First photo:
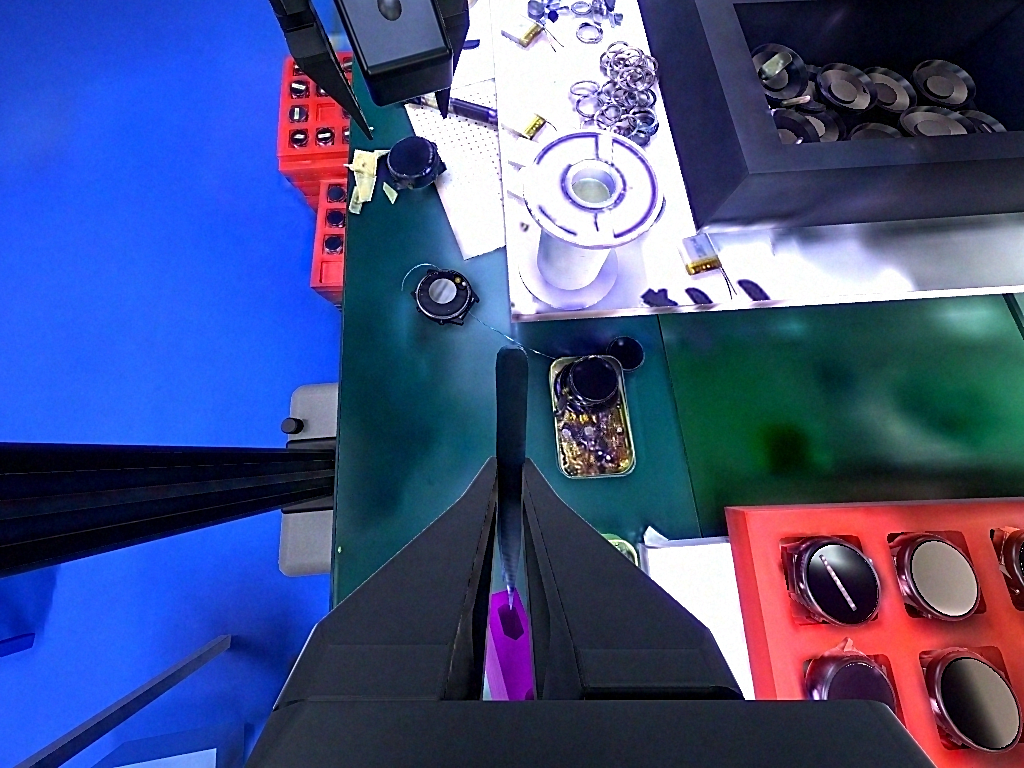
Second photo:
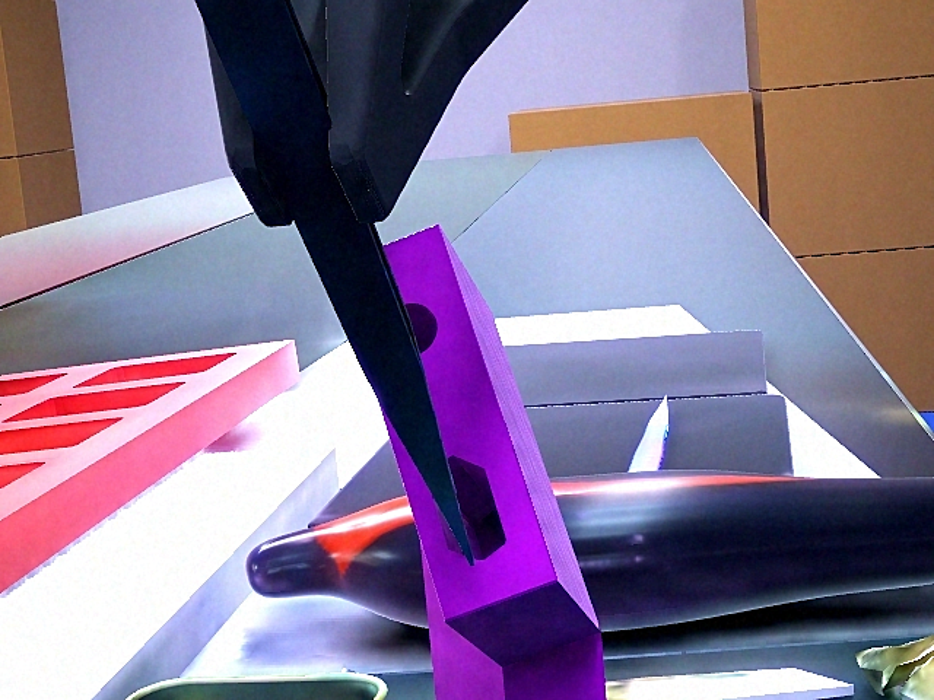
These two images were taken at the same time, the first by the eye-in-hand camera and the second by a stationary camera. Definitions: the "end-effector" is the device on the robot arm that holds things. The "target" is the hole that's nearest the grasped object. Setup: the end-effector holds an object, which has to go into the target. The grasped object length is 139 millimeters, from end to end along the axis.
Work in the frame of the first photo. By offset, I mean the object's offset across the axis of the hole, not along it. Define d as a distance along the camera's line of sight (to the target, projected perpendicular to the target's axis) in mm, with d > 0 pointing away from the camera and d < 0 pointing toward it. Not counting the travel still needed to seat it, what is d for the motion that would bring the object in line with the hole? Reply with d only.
-5.9
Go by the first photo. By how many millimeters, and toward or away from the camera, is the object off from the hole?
5.9 mm away from the camera.
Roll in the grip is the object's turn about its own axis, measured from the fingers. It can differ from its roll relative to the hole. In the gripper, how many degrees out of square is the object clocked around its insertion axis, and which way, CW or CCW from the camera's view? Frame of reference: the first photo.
17° CCW
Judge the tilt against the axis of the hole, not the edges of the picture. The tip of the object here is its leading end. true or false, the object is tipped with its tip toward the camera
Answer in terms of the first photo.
false
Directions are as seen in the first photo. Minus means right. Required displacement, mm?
-2.2 mm
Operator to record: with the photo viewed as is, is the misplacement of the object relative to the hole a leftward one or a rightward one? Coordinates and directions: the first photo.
Leftward
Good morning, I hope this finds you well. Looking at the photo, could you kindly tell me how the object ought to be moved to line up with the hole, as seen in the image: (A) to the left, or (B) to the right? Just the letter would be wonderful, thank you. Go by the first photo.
B
